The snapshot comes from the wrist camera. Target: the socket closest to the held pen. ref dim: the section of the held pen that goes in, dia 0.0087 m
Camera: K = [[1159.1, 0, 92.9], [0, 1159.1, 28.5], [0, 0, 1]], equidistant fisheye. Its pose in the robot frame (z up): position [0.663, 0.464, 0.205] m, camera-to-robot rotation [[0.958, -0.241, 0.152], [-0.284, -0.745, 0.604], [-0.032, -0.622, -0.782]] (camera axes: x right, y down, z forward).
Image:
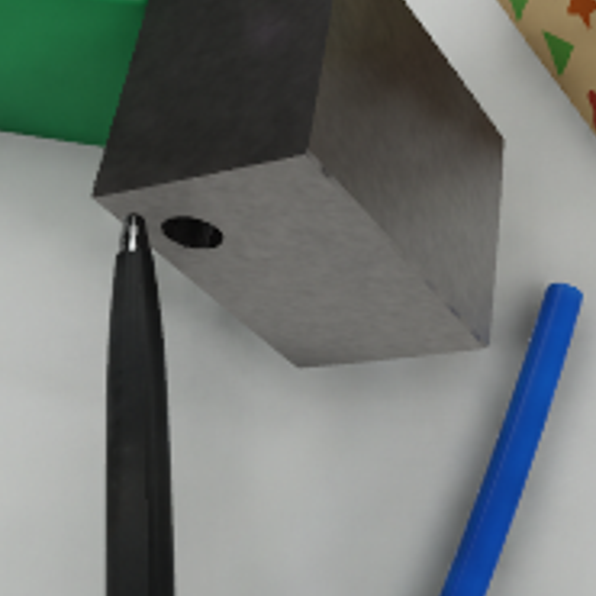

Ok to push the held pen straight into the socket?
Not yet. Swing the held pen's back end 14.0° left and 4.6° away from the camera, pivoting on its leading end. Move the held pen 9 mm right and 6 mm away from the camera. Then push it straight in.
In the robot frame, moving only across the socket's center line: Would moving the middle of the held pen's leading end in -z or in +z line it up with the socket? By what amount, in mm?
7 mm -z
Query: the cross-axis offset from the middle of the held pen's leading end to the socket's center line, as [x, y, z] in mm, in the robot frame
[7.4, -4.4, -7.3]
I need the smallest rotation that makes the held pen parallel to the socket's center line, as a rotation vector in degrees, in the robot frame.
[3, -2, -14]
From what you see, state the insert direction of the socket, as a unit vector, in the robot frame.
[0.51, 0.86, 0.00]
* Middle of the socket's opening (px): (192, 233)
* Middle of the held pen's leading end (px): (133, 217)
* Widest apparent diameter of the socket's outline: 63 px
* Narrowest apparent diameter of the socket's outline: 30 px
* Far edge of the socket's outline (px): (187, 247)
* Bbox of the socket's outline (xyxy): [161, 216, 223, 249]
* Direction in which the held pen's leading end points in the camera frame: [0.00, -0.75, 0.66]
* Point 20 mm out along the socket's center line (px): (163, 348)
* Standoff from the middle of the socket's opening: 3 mm
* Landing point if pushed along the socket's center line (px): (138, 198)
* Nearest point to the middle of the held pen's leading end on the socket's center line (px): (187, 251)
